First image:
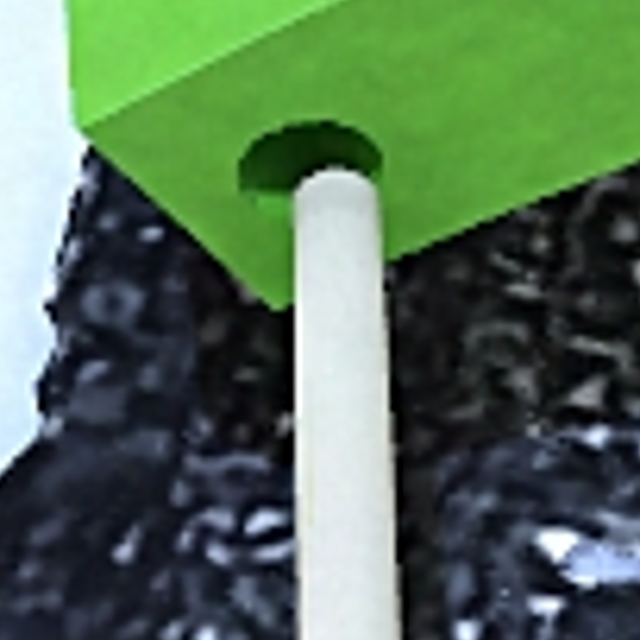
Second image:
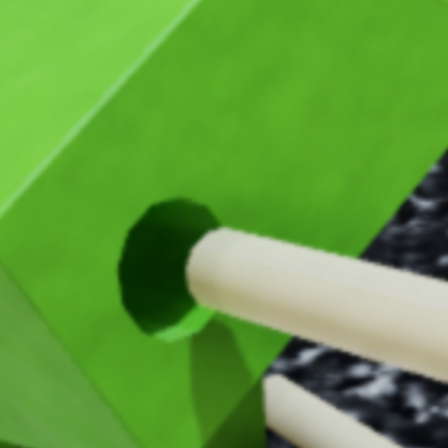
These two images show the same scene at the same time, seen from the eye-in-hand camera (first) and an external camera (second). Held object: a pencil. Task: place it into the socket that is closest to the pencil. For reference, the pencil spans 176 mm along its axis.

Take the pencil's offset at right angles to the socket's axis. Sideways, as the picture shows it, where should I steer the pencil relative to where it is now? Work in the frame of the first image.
Further left
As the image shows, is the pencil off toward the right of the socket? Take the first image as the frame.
Yes
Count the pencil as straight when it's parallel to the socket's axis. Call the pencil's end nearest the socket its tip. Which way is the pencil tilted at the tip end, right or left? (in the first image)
Right
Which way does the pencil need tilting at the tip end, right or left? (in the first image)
Left
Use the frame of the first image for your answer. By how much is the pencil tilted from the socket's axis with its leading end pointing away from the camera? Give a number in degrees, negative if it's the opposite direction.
-2
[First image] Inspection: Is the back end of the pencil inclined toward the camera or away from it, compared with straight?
The back end is inclined 2° away from the camera.
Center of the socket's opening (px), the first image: (310, 171)
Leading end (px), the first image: (335, 188)
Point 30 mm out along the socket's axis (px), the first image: (344, 410)
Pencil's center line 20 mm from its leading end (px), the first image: (340, 351)
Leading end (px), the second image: (210, 266)
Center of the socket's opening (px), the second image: (175, 268)
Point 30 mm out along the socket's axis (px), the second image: (407, 309)
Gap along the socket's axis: 0.003 m
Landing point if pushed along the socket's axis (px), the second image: (192, 263)
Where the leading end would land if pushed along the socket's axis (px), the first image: (332, 169)
